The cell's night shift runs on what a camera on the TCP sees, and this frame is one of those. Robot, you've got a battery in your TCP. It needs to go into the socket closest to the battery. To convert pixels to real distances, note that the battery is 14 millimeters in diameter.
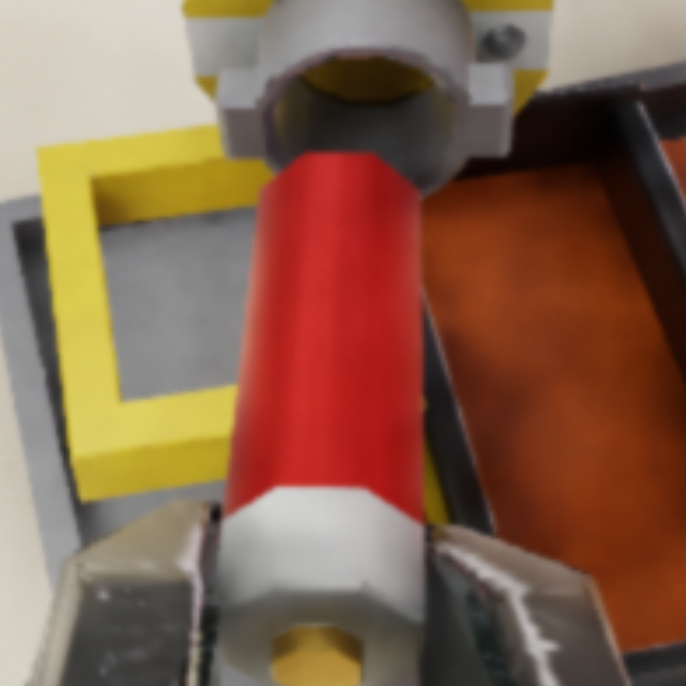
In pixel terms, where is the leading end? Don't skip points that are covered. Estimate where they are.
(340, 208)

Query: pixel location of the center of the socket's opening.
(363, 132)

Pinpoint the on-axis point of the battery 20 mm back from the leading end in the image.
(331, 377)

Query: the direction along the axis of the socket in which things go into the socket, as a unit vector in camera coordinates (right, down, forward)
[0.07, -0.77, 0.64]

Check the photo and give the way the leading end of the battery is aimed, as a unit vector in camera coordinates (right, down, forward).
[0.06, -0.71, 0.70]

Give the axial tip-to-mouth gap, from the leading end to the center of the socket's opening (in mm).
4.6

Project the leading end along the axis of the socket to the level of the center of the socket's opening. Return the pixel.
(342, 171)

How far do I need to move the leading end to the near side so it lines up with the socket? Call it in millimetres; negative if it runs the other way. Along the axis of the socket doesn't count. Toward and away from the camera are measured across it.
5.0

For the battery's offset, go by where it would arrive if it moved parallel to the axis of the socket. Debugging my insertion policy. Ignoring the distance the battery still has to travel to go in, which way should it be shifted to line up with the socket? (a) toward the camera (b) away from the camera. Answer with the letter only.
a

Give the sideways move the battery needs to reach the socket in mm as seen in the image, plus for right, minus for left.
+1.8 mm

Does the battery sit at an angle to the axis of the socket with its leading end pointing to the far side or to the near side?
Far side

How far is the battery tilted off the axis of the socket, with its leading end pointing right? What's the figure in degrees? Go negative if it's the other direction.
0
